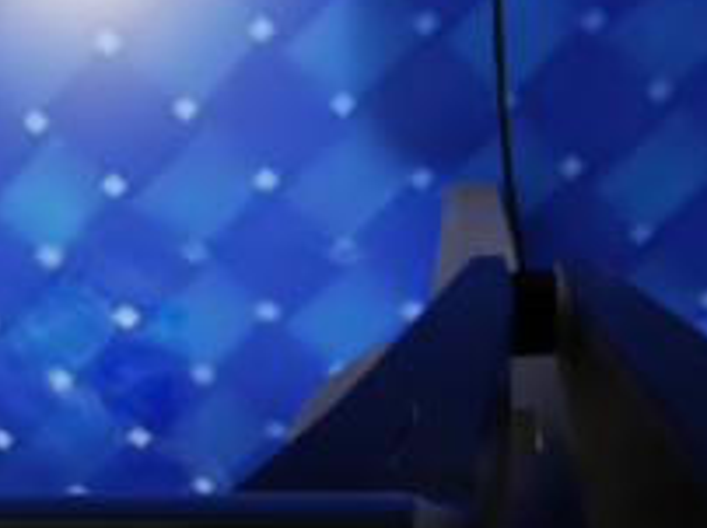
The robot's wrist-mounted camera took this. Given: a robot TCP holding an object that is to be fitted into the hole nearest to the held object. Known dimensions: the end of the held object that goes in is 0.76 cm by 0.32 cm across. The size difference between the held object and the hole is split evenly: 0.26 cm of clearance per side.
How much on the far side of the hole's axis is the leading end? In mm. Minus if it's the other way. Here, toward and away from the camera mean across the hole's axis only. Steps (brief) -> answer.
Leading end at (528, 349), hole at (488, 432)
Gap along the axis ≈ 10.8 mm
Pushed straight in, it lands at (531, 420)
Its miss has a component of 10.9 px away from the camera
Scale that way ≈ 5.3 px/mm
Offset = 10.9 / 5.3 = 2.1 mm
=> +2.1
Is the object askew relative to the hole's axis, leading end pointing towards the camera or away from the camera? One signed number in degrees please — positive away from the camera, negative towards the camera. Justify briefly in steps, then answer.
If it were straight, the object would be seen about 55° from end-on
It's seen about 47° from end-on
Its back end leans 55 - 47 = 8° towards the camera, so its leading end points away from the camera
=> +8
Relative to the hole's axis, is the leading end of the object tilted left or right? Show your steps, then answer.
Leading end at (528, 349)
30 mm back along its center line: (537, 139)
If it were straight, that would be at (520, 122)
The difference has a component of 15.4 px right
At about 9.13 px/mm, that's 15.4 / 9.13 = 1.7 mm
Its back end leans asin(1.7 / 30) = 3° that way, so its leading end points left
=> left
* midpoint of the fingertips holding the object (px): (521, 297)
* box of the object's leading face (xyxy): [499, 338, 559, 359]
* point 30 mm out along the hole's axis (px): (476, 219)
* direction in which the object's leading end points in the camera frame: [0.02, 0.88, 0.48]
